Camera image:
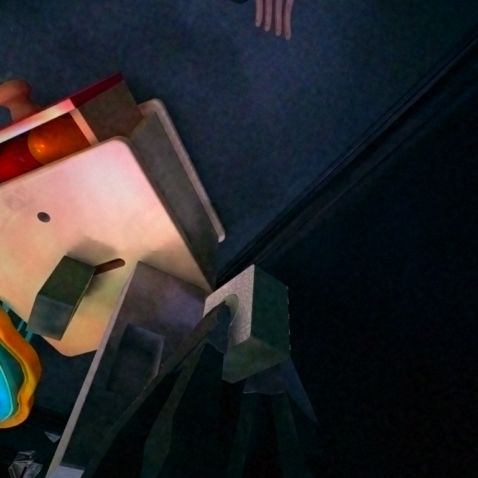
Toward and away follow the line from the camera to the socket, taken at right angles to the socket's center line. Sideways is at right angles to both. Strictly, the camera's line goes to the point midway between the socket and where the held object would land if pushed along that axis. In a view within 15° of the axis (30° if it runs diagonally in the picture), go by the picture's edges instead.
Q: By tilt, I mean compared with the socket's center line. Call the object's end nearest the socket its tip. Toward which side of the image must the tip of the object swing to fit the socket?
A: Right
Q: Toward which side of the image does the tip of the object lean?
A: Left
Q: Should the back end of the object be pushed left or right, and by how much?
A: Left, 11.6°
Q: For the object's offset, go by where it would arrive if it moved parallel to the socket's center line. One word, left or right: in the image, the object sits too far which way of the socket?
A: right
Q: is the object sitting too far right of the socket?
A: yes
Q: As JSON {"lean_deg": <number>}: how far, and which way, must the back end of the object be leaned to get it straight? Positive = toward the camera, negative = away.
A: {"lean_deg": -5.1}
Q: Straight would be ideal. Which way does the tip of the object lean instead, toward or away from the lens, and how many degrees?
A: Away from the lens, 5.1°
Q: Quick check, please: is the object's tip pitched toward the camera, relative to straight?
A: No
